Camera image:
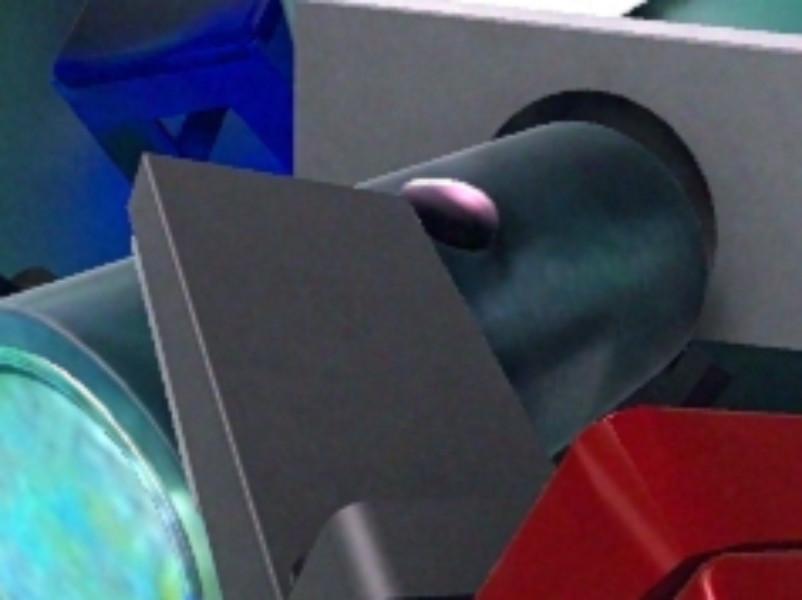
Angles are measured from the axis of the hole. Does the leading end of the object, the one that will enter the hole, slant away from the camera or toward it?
toward
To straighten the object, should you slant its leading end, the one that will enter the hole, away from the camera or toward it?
away
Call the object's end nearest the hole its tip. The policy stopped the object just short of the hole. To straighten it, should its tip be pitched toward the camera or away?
Its tip should be pitched away from the camera.
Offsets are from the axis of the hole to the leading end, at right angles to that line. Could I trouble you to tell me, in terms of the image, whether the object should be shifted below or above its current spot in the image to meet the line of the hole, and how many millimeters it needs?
Above, 4.2 mm
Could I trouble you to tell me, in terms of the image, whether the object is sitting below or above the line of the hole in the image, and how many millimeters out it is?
Below, 4.2 mm
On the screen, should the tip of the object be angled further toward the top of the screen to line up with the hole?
No
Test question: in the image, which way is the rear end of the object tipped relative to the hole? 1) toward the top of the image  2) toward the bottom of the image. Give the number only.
2
